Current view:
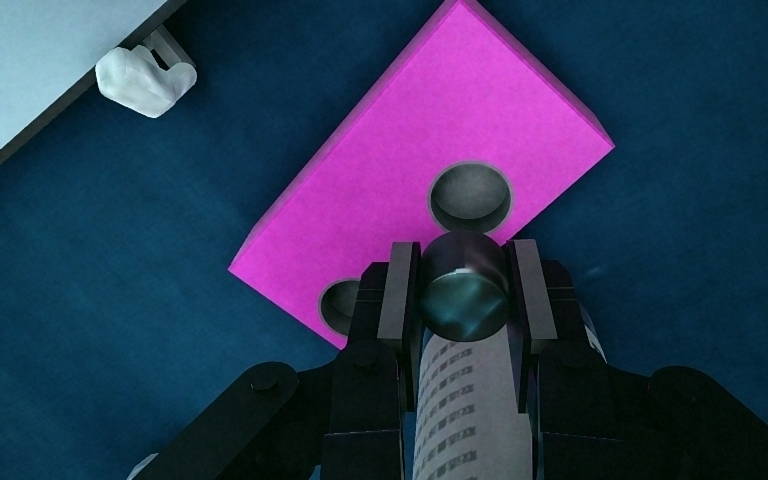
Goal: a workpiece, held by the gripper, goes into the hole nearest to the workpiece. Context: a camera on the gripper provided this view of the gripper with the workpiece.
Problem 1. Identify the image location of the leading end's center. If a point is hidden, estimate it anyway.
(463, 265)

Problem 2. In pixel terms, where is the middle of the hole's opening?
(470, 200)

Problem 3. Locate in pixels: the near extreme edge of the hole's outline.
(468, 163)

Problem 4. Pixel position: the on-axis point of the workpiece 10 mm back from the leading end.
(463, 289)

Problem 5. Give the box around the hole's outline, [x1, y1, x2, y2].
[430, 163, 510, 235]

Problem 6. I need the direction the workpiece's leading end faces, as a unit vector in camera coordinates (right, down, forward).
[0.09, -0.55, 0.83]

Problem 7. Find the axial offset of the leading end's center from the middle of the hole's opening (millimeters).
24

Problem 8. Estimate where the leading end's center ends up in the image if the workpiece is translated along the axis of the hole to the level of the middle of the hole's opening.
(461, 223)

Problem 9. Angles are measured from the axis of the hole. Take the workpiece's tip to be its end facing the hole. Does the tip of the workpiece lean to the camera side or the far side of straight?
It leans to the camera side, by 4°.

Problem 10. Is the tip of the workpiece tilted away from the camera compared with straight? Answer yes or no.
no

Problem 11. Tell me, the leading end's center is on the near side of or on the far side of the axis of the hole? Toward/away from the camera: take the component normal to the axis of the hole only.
Far side

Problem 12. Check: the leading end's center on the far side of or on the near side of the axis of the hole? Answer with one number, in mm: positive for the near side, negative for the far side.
-7

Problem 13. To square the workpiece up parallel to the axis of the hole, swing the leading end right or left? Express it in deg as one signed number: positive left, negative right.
0
